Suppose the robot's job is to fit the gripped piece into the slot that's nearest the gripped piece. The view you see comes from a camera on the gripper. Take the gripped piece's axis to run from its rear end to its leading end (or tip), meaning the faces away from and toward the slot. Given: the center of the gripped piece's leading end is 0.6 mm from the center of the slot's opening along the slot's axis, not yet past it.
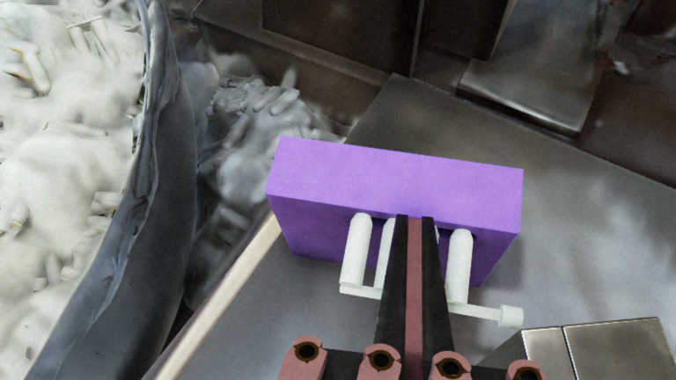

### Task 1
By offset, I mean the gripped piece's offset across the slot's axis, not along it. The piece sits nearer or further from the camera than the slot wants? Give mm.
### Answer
Nearer, 6.6 mm.
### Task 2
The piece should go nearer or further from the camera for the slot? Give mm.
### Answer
Further, 6.6 mm.
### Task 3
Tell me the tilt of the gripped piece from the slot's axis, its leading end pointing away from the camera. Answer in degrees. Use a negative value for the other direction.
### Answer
-3
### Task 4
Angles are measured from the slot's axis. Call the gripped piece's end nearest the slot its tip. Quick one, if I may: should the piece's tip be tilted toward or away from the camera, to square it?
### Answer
Away
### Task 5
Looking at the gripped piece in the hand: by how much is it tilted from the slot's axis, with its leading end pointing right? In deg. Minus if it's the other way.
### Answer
0
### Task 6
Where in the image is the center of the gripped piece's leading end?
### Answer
(412,223)
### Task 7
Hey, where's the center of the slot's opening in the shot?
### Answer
(415,228)
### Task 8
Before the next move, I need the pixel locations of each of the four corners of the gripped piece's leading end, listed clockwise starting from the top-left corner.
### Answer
(353,210), (473,230), (470,235), (354,217)
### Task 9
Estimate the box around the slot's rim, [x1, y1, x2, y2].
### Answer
[355, 215, 477, 241]
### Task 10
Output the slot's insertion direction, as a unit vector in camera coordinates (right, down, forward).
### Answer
[0.20, -0.89, 0.41]
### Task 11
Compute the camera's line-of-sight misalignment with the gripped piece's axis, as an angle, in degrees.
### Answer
71
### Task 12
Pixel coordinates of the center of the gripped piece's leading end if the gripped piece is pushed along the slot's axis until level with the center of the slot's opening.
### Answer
(412,221)
